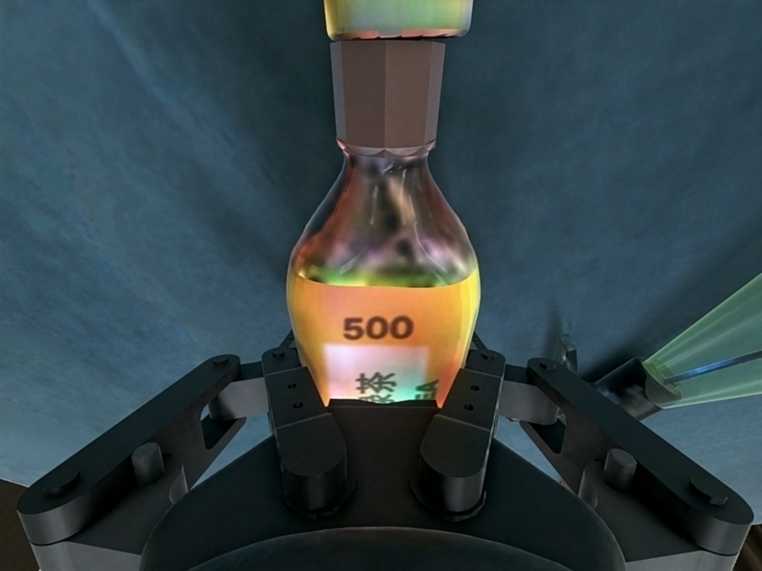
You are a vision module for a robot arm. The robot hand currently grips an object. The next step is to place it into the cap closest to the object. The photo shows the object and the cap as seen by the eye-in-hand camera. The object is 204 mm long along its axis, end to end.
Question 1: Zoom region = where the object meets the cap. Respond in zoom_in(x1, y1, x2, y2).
zoom_in(210, 0, 600, 390)
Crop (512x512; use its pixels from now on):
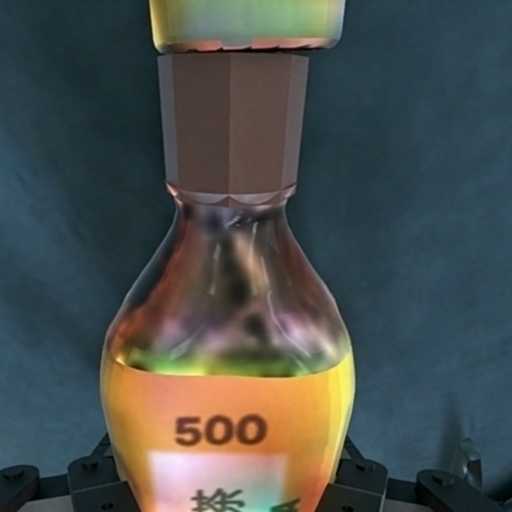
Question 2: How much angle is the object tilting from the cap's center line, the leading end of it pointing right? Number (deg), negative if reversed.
2
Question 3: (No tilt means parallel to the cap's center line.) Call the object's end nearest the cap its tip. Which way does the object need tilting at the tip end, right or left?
Left
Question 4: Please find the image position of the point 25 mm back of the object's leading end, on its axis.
[230, 201]
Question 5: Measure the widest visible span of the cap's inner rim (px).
161 px
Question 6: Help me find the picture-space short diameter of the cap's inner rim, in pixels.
6 px
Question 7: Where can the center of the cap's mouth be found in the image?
[246, 51]
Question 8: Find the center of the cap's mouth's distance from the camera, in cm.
9.4 cm
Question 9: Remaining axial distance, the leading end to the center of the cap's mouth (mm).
0.7 mm
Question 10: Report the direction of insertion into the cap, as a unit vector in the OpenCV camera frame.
[-0.03, -0.80, -0.60]
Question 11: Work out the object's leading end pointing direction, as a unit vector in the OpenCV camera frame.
[0.01, -0.81, -0.59]
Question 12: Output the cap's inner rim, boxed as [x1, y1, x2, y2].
[166, 46, 328, 55]
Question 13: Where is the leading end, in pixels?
[232, 56]
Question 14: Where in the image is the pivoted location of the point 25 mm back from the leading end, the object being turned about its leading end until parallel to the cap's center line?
[234, 200]
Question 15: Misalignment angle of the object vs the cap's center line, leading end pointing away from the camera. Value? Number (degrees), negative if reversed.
1
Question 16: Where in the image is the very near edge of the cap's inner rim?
[247, 47]
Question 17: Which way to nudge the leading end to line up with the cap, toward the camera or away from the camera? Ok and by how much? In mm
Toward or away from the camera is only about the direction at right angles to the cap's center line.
Can't tell exactly from this view: somewhere between 10.0 mm toward and 10.0 mm away. A closer look or another angle would help.
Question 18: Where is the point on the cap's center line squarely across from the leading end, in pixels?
[246, 56]
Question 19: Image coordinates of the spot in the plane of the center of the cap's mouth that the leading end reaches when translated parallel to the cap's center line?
[232, 51]
